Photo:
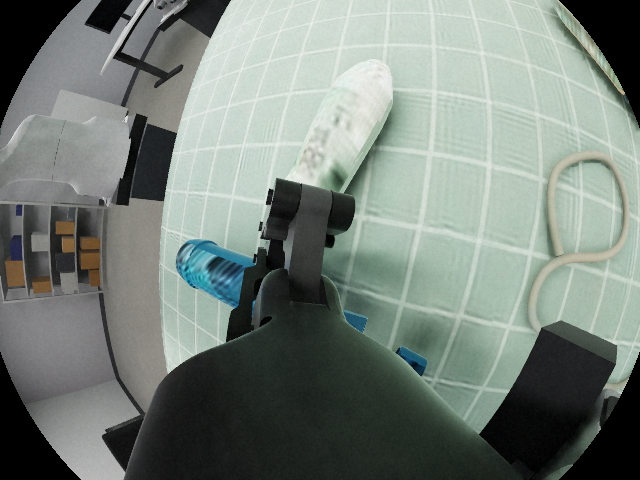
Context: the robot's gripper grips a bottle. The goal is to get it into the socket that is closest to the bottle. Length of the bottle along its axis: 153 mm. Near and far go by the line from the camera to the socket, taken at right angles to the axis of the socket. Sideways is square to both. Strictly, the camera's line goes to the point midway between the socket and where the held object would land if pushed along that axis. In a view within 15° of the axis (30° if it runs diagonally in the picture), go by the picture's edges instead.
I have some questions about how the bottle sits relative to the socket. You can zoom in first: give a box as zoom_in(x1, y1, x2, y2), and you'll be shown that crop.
zoom_in(310, 290, 410, 390)
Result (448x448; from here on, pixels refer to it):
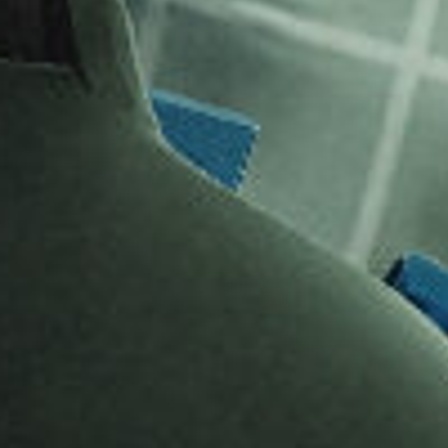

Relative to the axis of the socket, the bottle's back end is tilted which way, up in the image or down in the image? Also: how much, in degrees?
10° down

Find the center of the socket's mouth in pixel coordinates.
[374, 308]

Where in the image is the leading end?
[243, 170]

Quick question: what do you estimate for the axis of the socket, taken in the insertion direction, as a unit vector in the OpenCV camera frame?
[0.84, 0.40, -0.37]

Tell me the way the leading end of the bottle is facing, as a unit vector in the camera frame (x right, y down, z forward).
[0.91, 0.24, -0.33]

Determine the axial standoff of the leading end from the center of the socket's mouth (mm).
25.4

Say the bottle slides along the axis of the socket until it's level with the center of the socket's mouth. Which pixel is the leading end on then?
[407, 253]
